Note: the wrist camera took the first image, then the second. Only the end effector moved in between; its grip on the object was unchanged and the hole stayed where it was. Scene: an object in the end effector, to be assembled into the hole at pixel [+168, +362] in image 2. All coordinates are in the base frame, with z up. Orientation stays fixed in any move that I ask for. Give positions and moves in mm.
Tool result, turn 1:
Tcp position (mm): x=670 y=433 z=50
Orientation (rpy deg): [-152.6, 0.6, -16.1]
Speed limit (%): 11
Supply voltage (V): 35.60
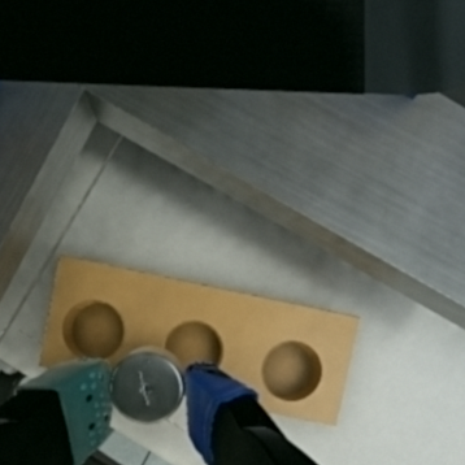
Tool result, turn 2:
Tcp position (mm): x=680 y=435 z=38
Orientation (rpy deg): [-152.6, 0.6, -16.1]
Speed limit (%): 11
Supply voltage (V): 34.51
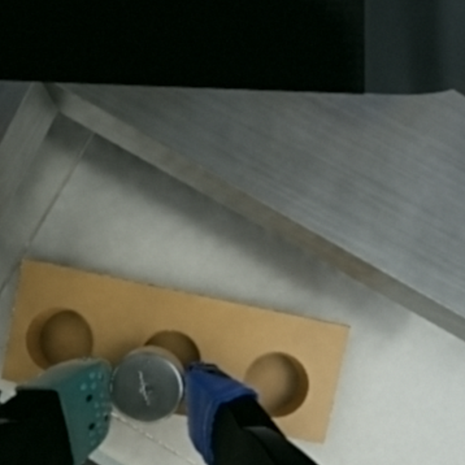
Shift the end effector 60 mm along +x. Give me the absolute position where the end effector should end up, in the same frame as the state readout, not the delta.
x=740 y=435 z=38
